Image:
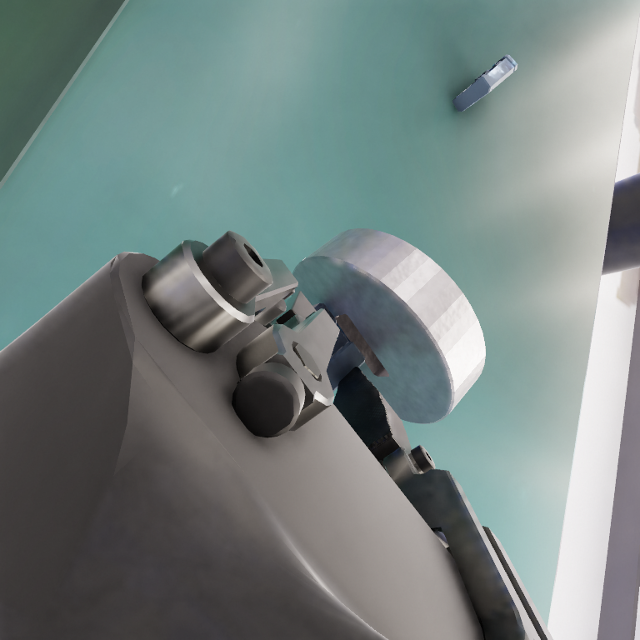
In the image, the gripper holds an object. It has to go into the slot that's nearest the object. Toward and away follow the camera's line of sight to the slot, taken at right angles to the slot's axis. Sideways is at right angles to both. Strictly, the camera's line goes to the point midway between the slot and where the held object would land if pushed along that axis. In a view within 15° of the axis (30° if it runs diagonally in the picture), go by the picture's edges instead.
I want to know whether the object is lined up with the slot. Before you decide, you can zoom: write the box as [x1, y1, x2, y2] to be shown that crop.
[260, 270, 450, 460]
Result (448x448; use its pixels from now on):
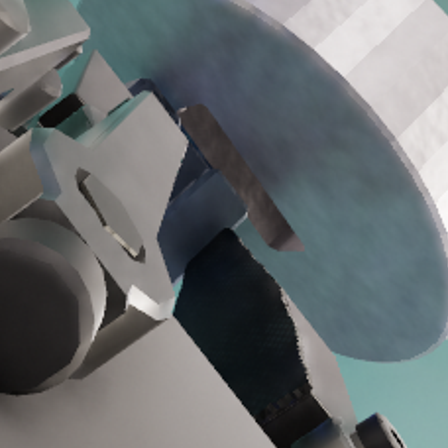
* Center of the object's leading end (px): (190, 145)
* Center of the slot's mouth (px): (239, 180)
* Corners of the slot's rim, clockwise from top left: (172, 111), (203, 102), (307, 250), (271, 251)
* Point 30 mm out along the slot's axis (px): (112, 299)
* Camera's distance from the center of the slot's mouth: 16.4 cm
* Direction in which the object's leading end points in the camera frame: [0.72, -0.62, 0.31]
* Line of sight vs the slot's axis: 62.9°
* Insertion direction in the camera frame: [0.69, -0.59, 0.43]
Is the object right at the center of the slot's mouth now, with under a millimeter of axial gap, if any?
Yes
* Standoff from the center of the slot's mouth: 0.9 mm
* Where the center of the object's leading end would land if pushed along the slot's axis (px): (194, 142)
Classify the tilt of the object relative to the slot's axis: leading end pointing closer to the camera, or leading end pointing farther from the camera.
Closer
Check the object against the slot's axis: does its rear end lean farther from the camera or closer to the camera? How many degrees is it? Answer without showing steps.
Farther, 7.0°
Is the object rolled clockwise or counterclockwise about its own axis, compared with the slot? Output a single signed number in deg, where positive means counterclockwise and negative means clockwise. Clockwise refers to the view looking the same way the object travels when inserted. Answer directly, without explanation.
1.2
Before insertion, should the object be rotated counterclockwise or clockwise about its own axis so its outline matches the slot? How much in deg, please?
Clockwise, 1.2°
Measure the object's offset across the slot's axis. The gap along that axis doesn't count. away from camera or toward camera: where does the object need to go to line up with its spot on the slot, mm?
toward camera, 2.7 mm
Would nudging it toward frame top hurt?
Yes
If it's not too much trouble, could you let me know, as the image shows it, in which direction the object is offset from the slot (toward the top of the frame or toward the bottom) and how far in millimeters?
Toward the top of the frame, 9.8 mm
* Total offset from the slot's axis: 10.1 mm
